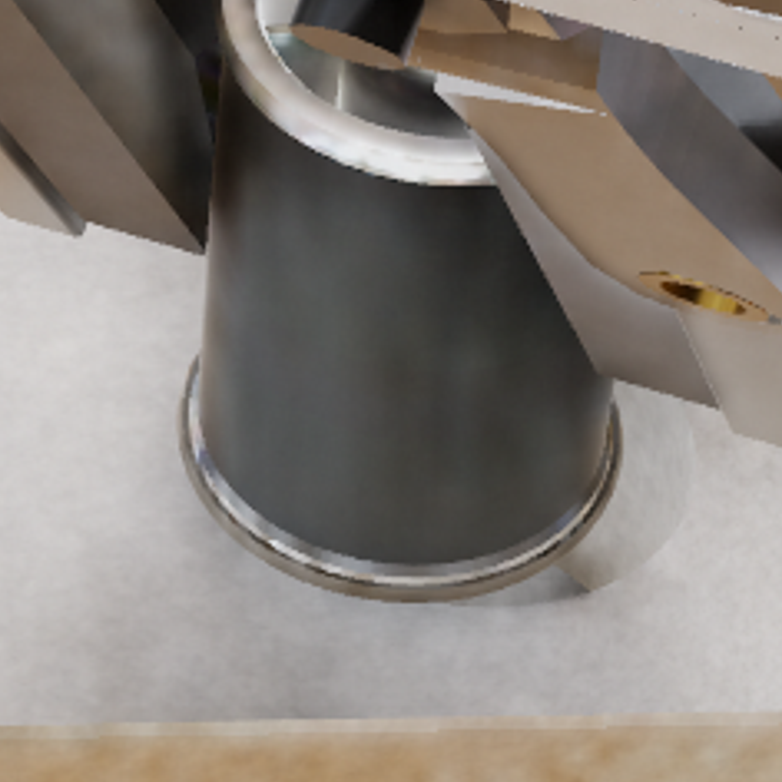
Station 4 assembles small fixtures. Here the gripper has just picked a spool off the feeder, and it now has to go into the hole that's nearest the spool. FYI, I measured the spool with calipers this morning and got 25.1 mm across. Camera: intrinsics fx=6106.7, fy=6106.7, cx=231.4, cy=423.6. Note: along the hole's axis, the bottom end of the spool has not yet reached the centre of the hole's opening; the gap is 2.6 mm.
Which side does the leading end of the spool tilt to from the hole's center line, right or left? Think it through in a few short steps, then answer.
Leading end at (399, 435)
20 mm back along its center line: (427, 184)
If it were straight, that would be at (440, 171)
The difference has a component of 11.1 px left
At about 18.57 px/mm, that's 11.1 / 18.57 = 0.6 mm
Its tail end leans asin(0.6 / 20) = 2° that way, so its leading end points right
Answer: Right
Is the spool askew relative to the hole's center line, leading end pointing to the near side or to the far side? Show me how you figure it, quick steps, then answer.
Leading end at (399, 435)
20 mm back along its center line: (427, 184)
If it were straight, that would be at (440, 171)
The difference has a component of 14.6 px to the near side
At about 12.31 px/mm, that's 14.6 / 12.31 = 1.2 mm
Its tail end leans asin(1.2 / 20) = 3° that way, so its leading end points to the far side
Answer: Far side
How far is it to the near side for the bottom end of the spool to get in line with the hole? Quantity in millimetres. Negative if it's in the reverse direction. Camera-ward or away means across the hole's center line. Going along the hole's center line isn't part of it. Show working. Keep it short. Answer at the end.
Leading end at (399, 435), hole at (467, 441)
Gap along the axis ≈ 2.6 mm
Pushed straight in, it lands at (394, 467)
Its miss has a component of 37.7 px to the near side
Scale that way ≈ 12.27 px/mm
Offset = 37.7 / 12.27 = 3.1 mm
Answer: -3.1
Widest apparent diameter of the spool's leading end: 447 px
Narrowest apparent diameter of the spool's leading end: 328 px
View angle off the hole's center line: 46°
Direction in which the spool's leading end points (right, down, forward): [-0.05, 0.68, 0.74]
